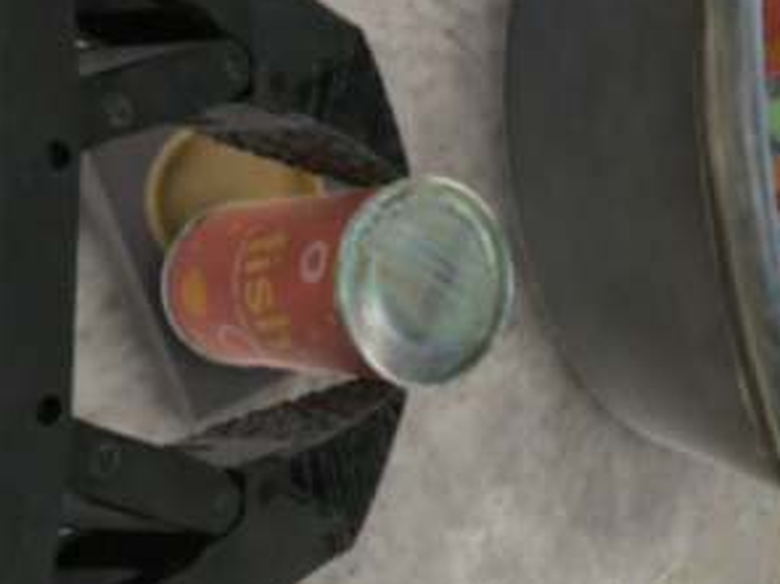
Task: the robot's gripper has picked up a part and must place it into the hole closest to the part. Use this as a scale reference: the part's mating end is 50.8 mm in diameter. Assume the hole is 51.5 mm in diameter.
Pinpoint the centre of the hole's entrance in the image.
(245, 203)

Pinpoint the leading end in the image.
(251, 282)

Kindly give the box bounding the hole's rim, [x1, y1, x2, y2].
[156, 123, 319, 283]

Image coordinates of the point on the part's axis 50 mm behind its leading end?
(345, 282)

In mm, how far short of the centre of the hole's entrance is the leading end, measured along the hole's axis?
8.3 mm

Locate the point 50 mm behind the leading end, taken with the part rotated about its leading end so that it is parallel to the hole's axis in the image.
(346, 283)

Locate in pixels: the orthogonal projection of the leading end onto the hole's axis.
(258, 202)

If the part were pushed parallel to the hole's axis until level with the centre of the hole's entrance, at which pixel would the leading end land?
(237, 282)

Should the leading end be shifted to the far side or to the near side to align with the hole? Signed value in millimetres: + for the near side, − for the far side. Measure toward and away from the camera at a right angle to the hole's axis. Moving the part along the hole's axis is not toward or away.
-4.0

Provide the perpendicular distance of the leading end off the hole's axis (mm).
25.4 mm
